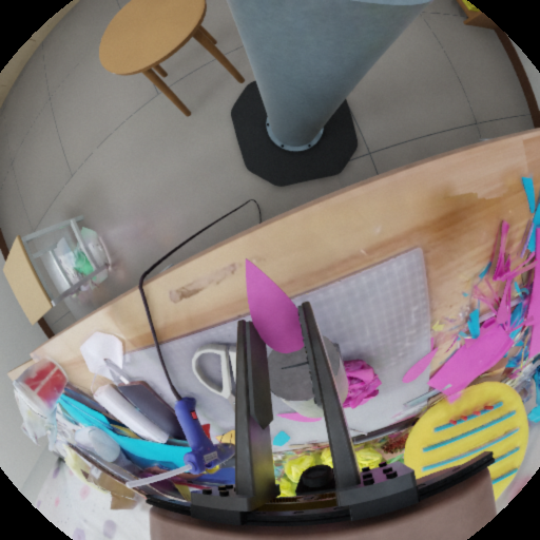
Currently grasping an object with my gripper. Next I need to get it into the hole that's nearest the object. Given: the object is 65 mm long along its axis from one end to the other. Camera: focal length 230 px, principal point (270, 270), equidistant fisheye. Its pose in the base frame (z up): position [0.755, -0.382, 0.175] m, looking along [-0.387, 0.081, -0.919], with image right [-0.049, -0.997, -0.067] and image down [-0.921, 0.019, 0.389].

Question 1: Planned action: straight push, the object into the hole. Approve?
No. Tilt the object's back end 12 deg toward the bottom of the picture, pivoting on its leading end. Move the object 2.0 mm to the left and 1.8 mm toward the top of the picture. Then push it straight in.

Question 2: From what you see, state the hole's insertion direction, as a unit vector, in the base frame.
[-0.90, -0.32, -0.28]

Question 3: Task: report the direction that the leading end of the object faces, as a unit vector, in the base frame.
[-0.94, -0.33, -0.07]
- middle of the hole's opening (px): (300, 364)
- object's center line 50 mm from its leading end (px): (259, 284)
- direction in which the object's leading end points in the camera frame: [0.38, 0.83, 0.40]
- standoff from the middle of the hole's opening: 22.0 mm
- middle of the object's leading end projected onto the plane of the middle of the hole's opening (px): (303, 366)
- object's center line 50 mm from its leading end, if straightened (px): (257, 298)
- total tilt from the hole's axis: 12 deg
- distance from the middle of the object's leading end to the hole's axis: 2.7 mm
